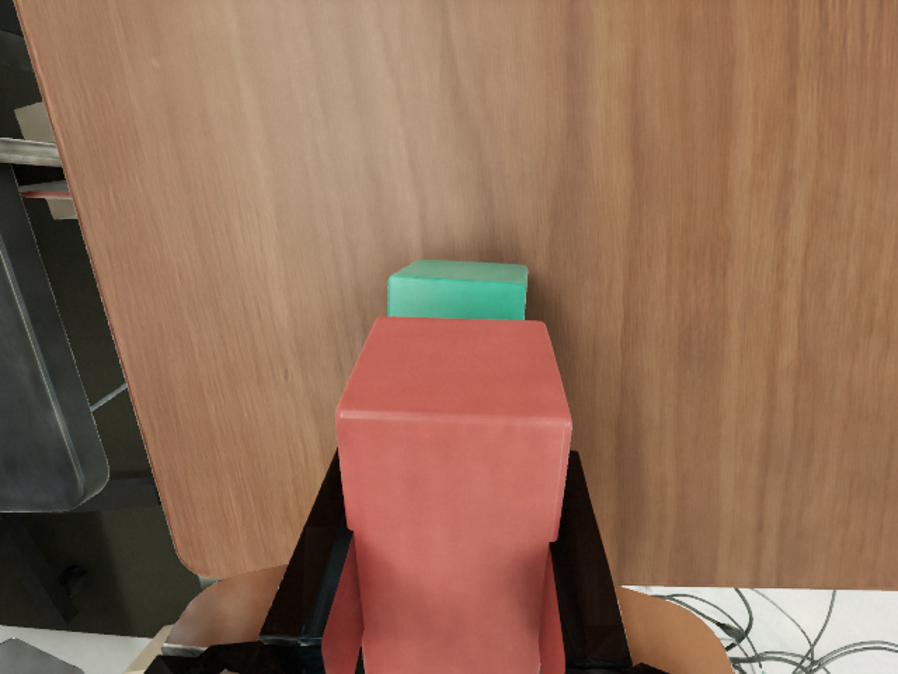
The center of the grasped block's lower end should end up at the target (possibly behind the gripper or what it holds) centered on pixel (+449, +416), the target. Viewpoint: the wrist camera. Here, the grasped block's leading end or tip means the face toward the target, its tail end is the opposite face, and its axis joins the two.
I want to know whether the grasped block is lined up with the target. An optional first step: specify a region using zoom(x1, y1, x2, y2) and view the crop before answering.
zoom(190, 144, 720, 674)
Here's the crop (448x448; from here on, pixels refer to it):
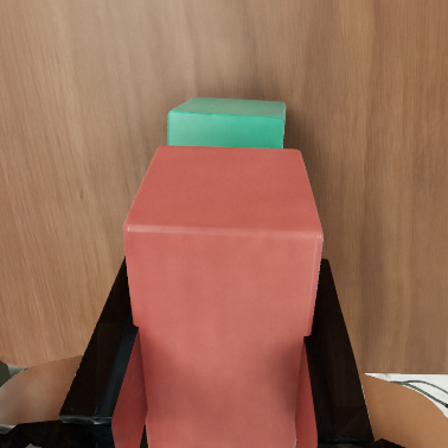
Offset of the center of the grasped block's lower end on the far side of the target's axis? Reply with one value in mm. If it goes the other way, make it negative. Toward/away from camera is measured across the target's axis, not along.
2.5
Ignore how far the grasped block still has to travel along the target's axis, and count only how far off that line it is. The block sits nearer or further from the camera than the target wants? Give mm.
Further, 2.5 mm.
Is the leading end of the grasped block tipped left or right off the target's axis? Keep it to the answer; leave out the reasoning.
Left
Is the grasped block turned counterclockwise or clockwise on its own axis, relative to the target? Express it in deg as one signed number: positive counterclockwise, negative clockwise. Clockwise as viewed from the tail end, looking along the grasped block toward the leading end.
1
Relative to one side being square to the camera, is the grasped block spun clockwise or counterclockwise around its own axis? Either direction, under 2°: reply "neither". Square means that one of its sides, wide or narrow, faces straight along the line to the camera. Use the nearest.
Counterclockwise
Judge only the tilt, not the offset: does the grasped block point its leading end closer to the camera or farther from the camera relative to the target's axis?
Closer
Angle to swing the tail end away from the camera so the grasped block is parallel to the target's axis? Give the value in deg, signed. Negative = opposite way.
-8
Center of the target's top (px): (219, 230)
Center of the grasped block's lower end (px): (227, 262)
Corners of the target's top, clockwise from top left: (165, 109), (286, 117), (268, 337), (164, 322)
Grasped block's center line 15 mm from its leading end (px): (223, 311)
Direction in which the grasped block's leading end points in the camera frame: [0.07, -0.44, 0.90]
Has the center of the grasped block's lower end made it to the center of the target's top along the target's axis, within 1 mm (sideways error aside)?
No
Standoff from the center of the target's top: 9.7 mm
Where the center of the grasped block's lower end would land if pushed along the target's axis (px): (232, 244)
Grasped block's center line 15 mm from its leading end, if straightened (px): (215, 299)
